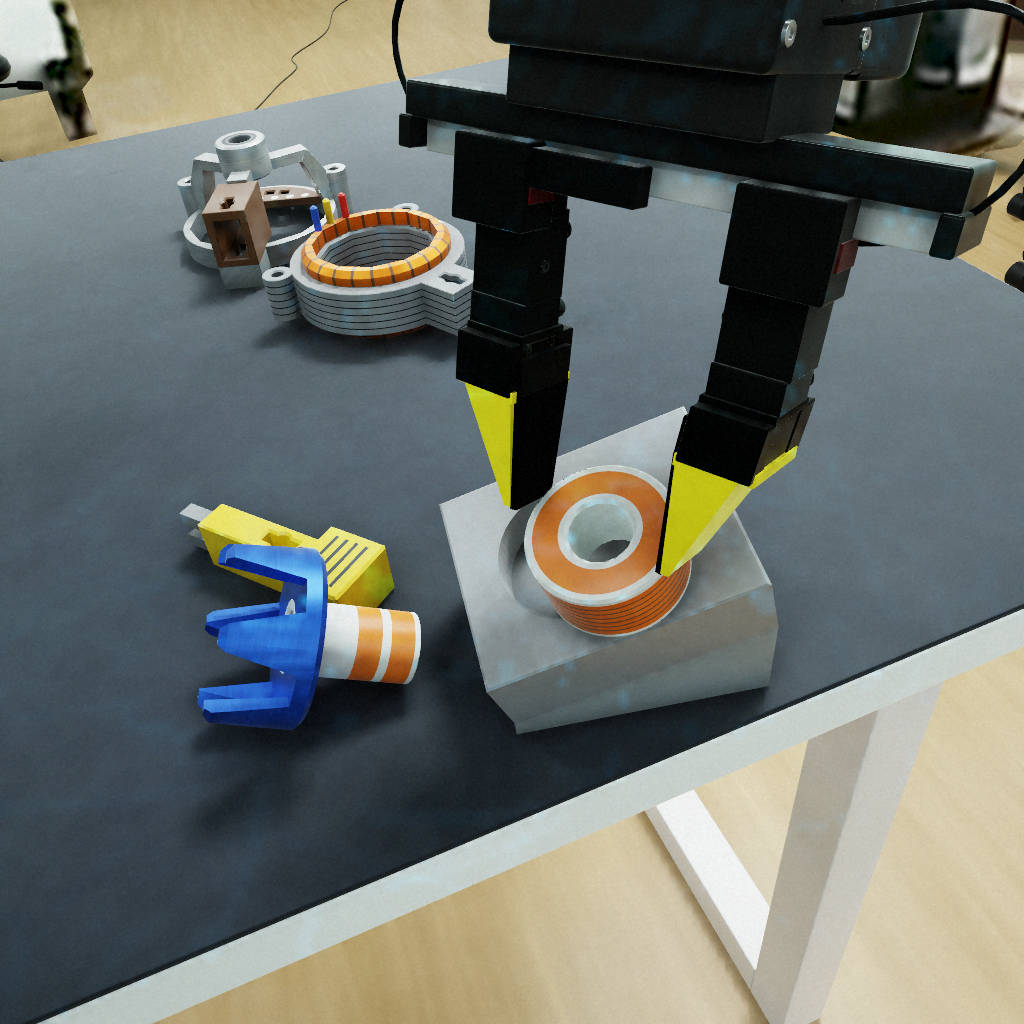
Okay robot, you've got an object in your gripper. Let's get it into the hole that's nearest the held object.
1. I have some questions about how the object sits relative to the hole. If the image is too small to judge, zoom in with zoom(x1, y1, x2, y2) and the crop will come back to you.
zoom(410, 300, 920, 810)
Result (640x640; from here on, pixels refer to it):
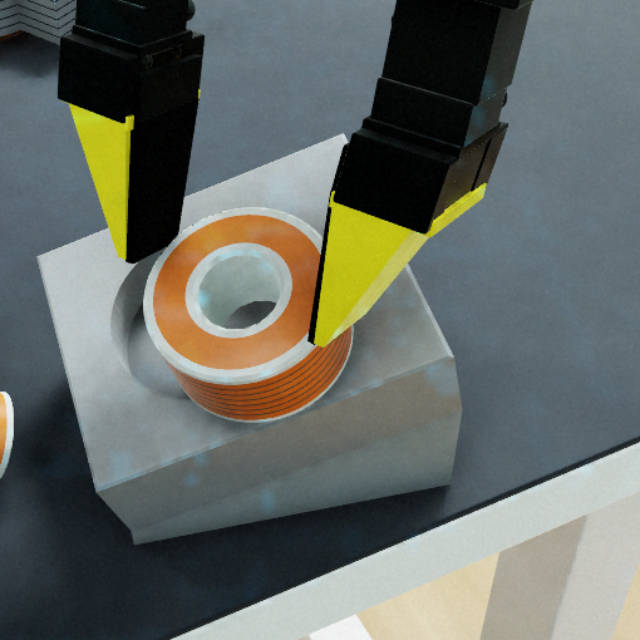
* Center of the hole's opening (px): (203, 310)
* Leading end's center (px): (259, 337)
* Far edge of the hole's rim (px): (169, 239)
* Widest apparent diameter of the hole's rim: 195 px
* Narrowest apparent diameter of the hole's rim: 164 px
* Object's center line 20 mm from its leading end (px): (241, 296)
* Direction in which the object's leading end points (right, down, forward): [0.30, 0.50, 0.81]
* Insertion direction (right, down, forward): [0.30, 0.51, 0.81]
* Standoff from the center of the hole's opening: 1.7 mm
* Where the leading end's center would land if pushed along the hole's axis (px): (261, 340)
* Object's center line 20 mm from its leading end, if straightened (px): (241, 296)
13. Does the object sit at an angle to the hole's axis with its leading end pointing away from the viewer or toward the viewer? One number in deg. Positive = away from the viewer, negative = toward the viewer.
1
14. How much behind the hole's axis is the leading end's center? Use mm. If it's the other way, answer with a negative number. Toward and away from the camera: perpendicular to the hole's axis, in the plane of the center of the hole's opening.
-14.7
